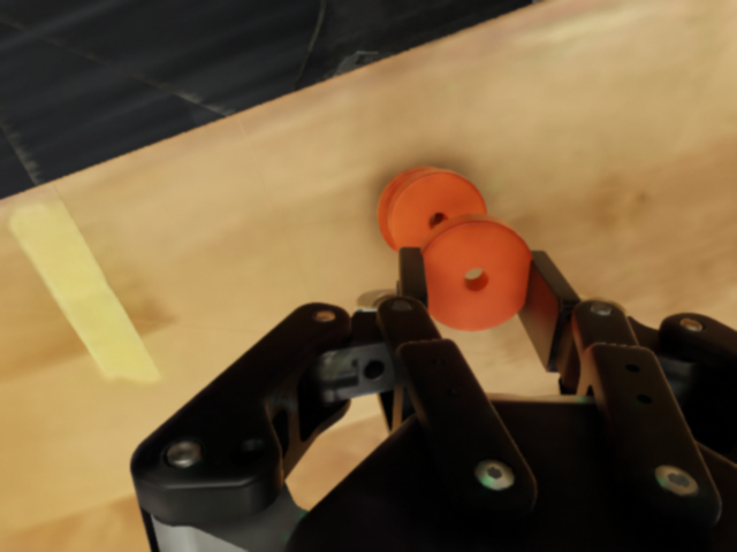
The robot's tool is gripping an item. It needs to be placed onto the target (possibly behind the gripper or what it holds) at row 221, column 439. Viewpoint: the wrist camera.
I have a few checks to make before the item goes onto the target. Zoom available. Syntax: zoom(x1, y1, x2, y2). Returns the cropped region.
zoom(370, 120, 610, 360)
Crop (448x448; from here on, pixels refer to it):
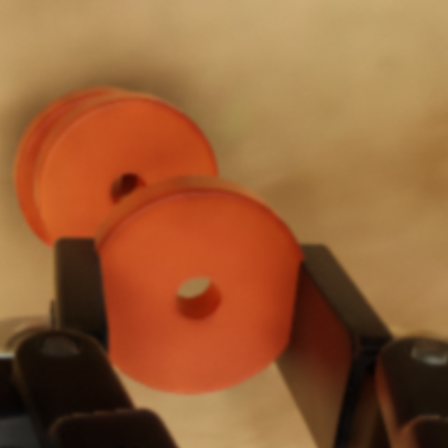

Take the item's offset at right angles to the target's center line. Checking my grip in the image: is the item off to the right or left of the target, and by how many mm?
Right, 5.0 mm

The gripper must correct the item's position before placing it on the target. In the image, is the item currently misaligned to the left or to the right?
To the right

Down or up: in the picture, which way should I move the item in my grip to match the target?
up

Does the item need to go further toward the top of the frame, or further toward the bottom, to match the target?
Further toward the top

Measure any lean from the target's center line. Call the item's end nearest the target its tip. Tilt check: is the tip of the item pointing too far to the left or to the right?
right
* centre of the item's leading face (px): (187, 275)
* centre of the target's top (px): (129, 190)
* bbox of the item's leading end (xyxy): [81, 173, 293, 369]
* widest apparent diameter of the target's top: 186 px
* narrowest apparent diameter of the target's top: 174 px
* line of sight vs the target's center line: 18°
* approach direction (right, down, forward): [-0.06, -0.35, 0.94]
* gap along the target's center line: 30.3 mm
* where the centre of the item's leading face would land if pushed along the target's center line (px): (151, 225)
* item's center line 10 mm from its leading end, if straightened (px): (201, 295)
